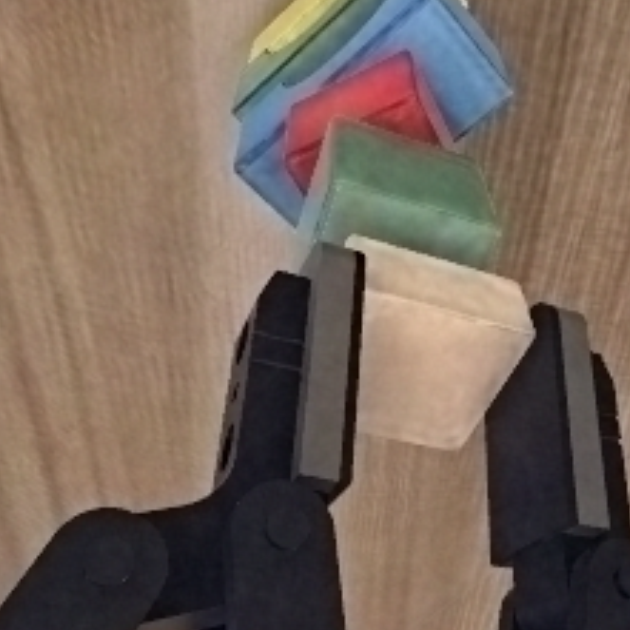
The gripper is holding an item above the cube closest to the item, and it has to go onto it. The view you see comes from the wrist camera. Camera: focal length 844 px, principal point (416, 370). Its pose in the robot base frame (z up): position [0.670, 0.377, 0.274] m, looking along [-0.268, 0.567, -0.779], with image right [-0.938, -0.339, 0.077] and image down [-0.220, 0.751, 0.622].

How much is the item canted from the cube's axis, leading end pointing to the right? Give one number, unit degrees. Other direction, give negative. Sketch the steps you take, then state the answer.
Leading end at (402, 321)
10 mm back along its center line: (408, 360)
If it were straight, that would be at (406, 356)
The difference has a component of 2.4 px to the right
At about 6.13 px/mm, that's 2.4 / 6.13 = 0.4 mm
Its rear end leans asin(0.4 / 10) = 2° that way, so its leading end points to the left
Final answer: -2

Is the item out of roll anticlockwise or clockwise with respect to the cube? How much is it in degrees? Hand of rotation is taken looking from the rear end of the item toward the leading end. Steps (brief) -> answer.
Across its leading end, its midline runs from (316, 299) to (481, 341)
Matched to the cube, that would run from (315, 303) to (483, 337)
So it's rolled about 3° clockwise
Final answer: 3° clockwise

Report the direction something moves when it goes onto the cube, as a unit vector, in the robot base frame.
[0.00, 0.00, -1.00]

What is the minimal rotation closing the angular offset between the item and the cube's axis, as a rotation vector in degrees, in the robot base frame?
[3, 4, 0]

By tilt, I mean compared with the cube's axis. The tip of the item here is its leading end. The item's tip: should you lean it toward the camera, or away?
away

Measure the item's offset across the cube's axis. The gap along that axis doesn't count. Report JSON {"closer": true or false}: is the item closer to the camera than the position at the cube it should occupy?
{"closer": false}

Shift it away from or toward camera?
Toward

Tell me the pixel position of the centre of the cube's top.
(392, 278)

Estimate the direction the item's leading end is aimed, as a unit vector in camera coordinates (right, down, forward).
[-0.12, -0.68, 0.72]

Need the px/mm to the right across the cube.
5.8

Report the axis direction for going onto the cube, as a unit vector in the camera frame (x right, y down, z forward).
[-0.08, -0.62, 0.78]

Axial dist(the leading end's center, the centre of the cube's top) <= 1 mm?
No

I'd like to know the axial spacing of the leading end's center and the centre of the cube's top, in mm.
5.1

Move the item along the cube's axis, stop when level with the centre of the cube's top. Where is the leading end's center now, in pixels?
(400, 304)
